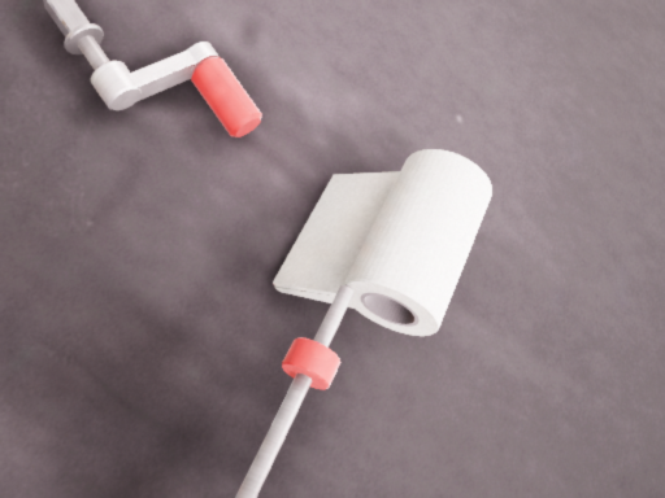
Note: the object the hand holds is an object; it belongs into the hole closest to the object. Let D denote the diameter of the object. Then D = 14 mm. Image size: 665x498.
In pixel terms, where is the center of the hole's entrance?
[389, 309]

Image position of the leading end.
[348, 287]

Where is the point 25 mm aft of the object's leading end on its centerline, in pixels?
[311, 363]

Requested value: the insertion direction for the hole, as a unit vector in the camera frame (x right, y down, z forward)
[0.42, -0.80, 0.42]

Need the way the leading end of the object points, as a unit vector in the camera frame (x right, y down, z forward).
[0.41, -0.79, 0.46]

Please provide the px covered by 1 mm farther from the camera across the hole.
1.2

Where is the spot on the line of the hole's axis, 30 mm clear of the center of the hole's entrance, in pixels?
[348, 401]

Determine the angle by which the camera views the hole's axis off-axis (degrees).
68.3

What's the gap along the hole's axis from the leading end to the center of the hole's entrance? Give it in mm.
2.4 mm

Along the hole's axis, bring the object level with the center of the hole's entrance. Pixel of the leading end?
[351, 280]

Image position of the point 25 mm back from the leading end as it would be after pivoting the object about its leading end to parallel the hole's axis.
[310, 364]

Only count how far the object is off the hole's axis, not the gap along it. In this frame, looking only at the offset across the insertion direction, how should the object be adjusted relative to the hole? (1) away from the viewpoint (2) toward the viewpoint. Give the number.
1

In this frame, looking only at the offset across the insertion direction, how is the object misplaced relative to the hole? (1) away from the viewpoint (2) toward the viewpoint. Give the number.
2

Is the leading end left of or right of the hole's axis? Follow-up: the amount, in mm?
13.6 mm left

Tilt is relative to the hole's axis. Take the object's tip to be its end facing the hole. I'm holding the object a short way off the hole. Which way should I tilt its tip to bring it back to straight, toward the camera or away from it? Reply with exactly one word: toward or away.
toward

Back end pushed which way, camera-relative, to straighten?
Away from the camera.
